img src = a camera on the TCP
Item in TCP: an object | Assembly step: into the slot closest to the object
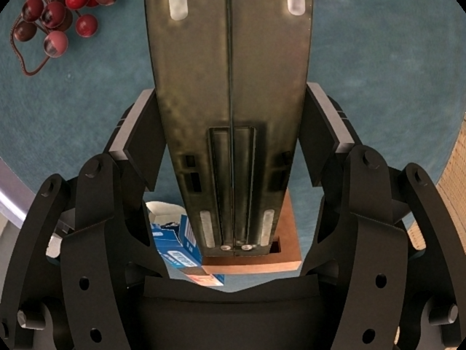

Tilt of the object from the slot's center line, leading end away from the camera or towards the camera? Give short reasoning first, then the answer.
If it were straight, the object would be seen about 24° from end-on
It's seen about 27° from end-on
Its tail end leans 27 - 24 = 3° away from the camera, so its leading end points towards the camera
=> Towards
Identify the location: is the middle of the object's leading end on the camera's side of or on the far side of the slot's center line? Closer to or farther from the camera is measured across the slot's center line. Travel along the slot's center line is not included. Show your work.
Leading end at x=234, y=248, slot at x=247, y=246
Gap along the axis ≈ 3.5 mm
Pushed straight in, it lands at x=234, y=250
Its miss has a component of 2.1 px towards the camera
Scale that way ≈ 1.05 px/mm
Offset = 2.1 / 1.05 = 2.0 mm
=> Camera's side
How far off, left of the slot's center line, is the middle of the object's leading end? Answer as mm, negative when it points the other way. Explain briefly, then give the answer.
Leading end at x=234, y=248, slot at x=247, y=246
Gap along the axis ≈ 3.5 mm
Pushed straight in, it lands at x=234, y=250
Its miss has a component of 13.2 px left
Scale that way ≈ 1.18 px/mm
Offset = 13.2 / 1.18 = 11.2 mm
=> 11.2
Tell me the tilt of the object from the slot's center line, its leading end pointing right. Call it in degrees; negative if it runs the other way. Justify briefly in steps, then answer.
Leading end at x=234, y=248
50 mm back along its center line: x=233, y=212
If it were straight, that would be at x=227, y=217
The difference has a component of 7.1 px right
At about 1.59 px/mm, that's 7.1 / 1.59 = 4.5 mm
Its tail end leans asin(4.5 / 50) = 5° that way, so its leading end points left
=> -5
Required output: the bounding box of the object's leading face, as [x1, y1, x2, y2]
[200, 239, 268, 256]
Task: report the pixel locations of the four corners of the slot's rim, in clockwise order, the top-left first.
x=215, y=238, x=279, y=235, x=281, y=252, x=214, y=255
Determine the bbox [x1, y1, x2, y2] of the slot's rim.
[214, 235, 281, 255]
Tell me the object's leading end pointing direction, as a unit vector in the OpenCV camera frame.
[0.02, 0.75, 0.66]
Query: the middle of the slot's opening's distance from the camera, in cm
17.1 cm
